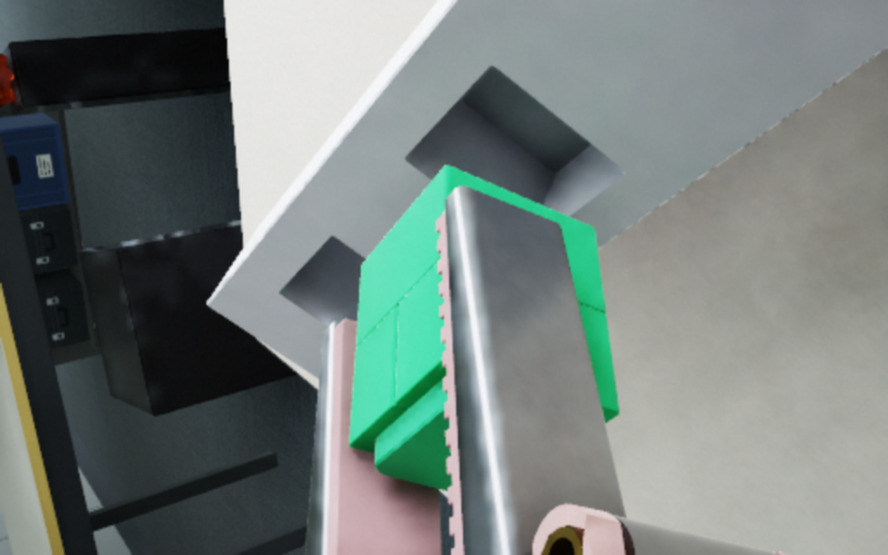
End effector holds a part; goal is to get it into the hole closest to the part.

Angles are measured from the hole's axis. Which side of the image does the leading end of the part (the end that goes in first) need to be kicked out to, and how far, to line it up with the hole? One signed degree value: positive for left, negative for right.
-19°
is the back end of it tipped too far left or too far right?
right
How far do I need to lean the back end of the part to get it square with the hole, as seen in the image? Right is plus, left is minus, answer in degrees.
-19°
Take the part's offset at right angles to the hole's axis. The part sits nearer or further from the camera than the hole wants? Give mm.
Further, 3 mm.
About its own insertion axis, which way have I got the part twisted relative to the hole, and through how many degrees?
Counterclockwise, through 2 degrees.
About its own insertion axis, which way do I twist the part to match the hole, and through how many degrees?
Clockwise, through 2 degrees.
